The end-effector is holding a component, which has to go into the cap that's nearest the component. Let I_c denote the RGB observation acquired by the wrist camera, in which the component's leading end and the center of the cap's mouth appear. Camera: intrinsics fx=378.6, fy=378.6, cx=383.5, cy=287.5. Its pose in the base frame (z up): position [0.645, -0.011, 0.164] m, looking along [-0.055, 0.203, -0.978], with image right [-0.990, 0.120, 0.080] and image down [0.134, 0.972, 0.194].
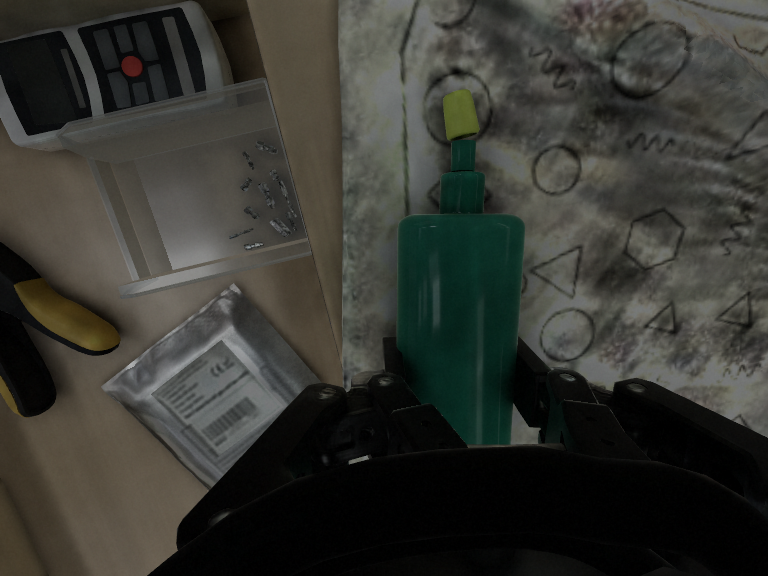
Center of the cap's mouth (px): (463, 136)
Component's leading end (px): (463, 142)
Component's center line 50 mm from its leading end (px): (458, 279)
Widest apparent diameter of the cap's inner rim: 28 px
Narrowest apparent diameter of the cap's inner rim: 3 px
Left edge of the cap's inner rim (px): (450, 140)
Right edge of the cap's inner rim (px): (477, 133)
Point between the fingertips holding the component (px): (447, 354)
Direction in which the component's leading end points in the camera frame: [0.00, -0.98, -0.19]
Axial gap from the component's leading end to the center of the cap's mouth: 2.2 mm
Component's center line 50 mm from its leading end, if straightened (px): (485, 276)
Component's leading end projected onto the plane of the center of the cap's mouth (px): (462, 135)
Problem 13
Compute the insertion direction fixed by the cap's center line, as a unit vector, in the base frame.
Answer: [0.10, -1.00, 0.00]
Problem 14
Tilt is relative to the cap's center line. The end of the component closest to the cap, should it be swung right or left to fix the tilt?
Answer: It should be swung left.
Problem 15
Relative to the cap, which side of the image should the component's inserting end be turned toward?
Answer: Left
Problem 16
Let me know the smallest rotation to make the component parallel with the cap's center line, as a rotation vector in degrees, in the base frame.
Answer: [0, 0, 12]
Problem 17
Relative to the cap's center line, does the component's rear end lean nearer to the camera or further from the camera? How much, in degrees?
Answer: Nearer, 4 deg
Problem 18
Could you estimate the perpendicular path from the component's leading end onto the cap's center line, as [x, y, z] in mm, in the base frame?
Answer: [-1.1, -0.1, -2.7]
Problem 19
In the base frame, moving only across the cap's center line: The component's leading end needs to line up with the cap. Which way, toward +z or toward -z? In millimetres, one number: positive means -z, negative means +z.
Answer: +2.7
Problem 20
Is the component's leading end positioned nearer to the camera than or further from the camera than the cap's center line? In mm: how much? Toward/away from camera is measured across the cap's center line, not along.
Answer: Can't tell exactly from this view: probably between 13.0 mm nearer and 0.0 mm. A closer look or another angle would help.
